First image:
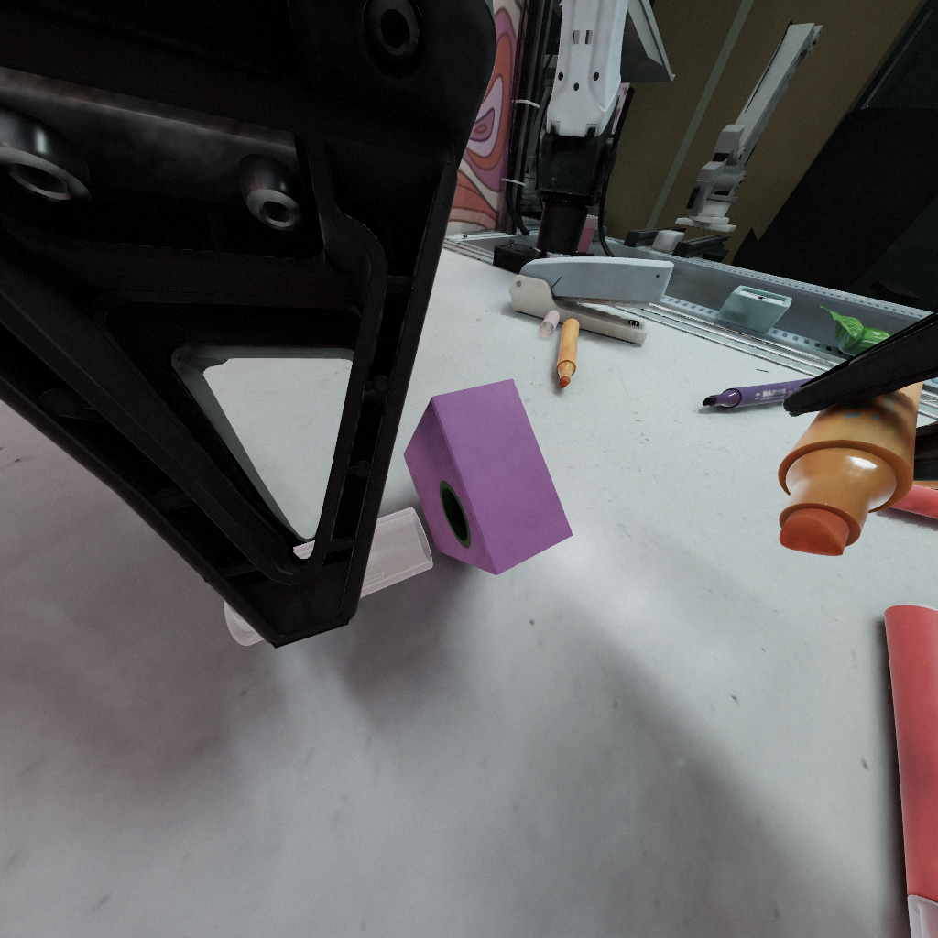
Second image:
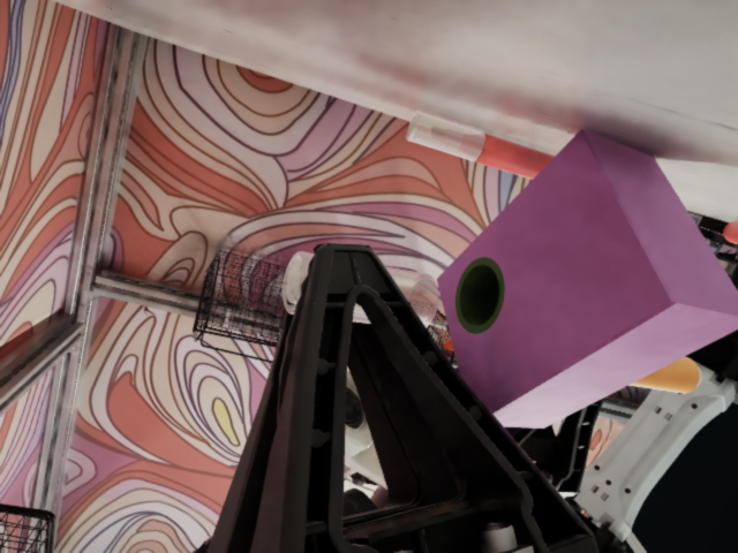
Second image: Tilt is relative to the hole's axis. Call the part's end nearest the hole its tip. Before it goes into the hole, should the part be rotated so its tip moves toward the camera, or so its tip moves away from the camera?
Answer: It should be rotated so its tip moves toward the camera.
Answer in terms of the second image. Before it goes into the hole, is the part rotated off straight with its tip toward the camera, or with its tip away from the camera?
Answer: It's rotated with its tip away from the camera.
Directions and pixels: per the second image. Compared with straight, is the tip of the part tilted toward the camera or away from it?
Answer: The tip is tilted 2° away from the camera.
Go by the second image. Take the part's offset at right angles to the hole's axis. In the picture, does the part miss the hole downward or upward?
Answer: It misses downward in the picture.
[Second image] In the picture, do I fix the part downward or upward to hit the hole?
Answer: Fix it upward in the picture.
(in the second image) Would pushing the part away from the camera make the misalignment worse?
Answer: Yes
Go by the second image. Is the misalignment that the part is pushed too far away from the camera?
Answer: Yes
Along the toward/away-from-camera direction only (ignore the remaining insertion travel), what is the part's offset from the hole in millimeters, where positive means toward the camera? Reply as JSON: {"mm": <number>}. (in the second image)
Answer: {"mm": -8}
